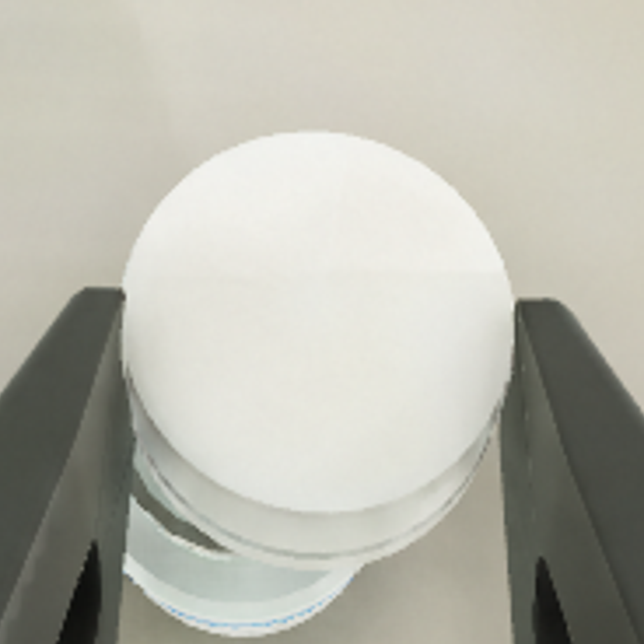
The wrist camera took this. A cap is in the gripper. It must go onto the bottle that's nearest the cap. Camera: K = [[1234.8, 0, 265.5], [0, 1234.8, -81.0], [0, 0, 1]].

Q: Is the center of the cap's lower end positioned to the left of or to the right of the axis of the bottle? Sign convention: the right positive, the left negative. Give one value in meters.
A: 0.0053
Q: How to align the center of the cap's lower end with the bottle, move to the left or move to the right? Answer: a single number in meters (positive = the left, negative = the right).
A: 0.0053
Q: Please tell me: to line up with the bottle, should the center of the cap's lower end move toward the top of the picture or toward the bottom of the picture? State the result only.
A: down
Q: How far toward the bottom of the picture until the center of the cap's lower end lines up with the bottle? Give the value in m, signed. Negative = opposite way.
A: 0.0012
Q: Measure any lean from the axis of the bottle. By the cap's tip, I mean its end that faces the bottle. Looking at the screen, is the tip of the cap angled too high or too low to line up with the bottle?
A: Too low
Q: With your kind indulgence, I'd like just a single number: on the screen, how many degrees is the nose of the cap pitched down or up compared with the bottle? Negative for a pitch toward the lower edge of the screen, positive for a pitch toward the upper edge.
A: -7°
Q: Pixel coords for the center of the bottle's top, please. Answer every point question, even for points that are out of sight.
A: (240, 406)
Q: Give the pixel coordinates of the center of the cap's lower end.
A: (310, 366)
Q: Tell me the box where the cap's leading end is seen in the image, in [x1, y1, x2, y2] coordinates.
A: [126, 199, 494, 570]
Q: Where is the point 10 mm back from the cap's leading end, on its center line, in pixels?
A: (316, 313)
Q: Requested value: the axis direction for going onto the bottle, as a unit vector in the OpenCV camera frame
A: [0.00, 0.54, 0.84]
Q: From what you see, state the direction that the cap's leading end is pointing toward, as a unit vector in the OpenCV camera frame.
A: [-0.01, 0.64, 0.77]
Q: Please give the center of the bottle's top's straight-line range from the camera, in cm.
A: 10.6 cm
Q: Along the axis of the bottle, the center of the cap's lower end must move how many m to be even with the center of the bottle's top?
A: Unclear from nearly end-on: about 0.0000 to 0.0100 m. A side view would help.
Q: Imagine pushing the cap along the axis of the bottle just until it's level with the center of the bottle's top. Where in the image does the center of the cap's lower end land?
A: (307, 390)
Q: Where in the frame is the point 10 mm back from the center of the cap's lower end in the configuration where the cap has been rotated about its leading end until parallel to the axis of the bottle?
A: (315, 332)
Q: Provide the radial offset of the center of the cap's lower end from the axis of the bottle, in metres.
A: 0.0055 m
